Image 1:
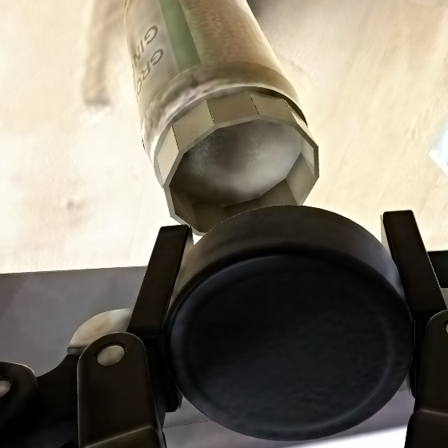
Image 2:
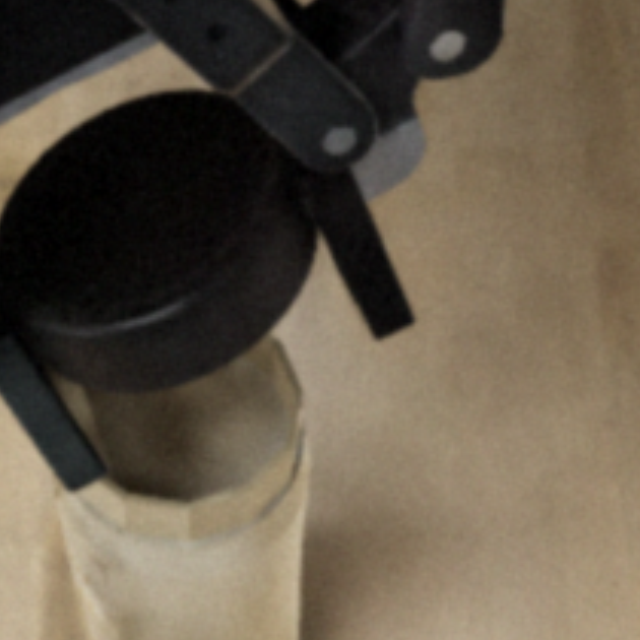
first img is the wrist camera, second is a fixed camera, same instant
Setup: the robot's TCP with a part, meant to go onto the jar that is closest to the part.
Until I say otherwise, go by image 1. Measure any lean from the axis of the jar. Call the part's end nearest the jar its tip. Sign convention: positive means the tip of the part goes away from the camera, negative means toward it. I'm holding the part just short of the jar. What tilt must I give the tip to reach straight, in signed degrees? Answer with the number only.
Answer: -18

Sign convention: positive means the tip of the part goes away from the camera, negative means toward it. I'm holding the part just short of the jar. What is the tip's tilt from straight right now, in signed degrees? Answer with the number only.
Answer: 18

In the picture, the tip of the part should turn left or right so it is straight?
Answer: left
